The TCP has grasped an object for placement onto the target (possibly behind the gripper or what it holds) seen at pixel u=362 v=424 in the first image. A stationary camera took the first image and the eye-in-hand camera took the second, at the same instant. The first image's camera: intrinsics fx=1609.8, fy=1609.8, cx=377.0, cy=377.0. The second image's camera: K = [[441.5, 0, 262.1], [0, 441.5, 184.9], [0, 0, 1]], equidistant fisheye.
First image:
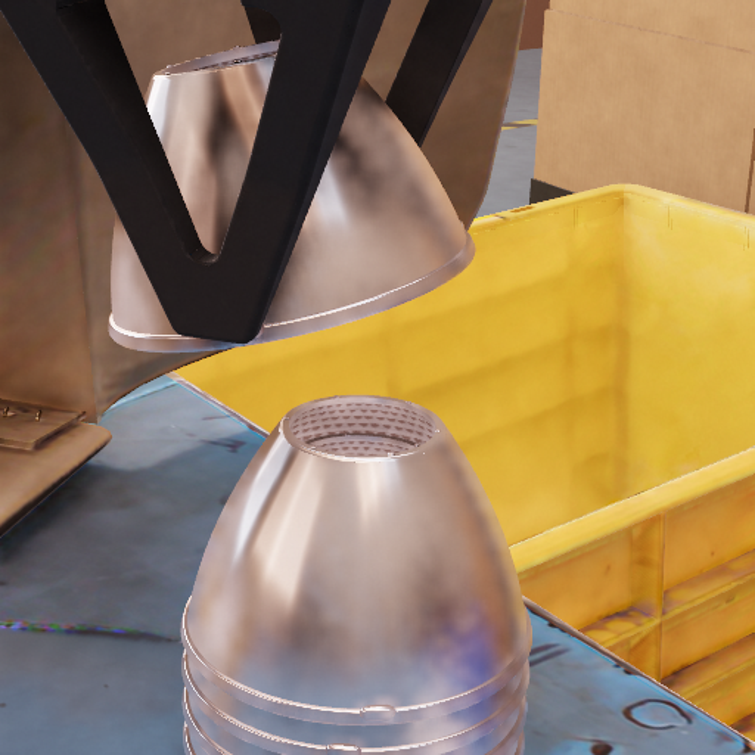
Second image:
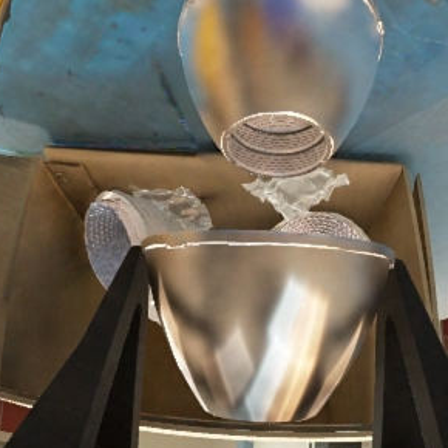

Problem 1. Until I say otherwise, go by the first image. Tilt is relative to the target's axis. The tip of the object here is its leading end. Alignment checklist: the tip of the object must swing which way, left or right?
left
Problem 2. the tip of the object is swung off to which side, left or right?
right
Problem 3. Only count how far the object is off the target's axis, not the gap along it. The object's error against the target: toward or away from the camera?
Away
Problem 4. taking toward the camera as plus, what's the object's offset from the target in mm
-6 mm
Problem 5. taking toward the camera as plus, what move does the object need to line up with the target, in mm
+6 mm
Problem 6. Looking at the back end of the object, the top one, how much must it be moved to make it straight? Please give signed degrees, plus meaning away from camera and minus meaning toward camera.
-4°
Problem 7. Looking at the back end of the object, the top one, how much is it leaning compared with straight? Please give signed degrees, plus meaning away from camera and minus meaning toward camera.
+4°
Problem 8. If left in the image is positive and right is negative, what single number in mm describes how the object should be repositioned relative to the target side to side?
-14 mm
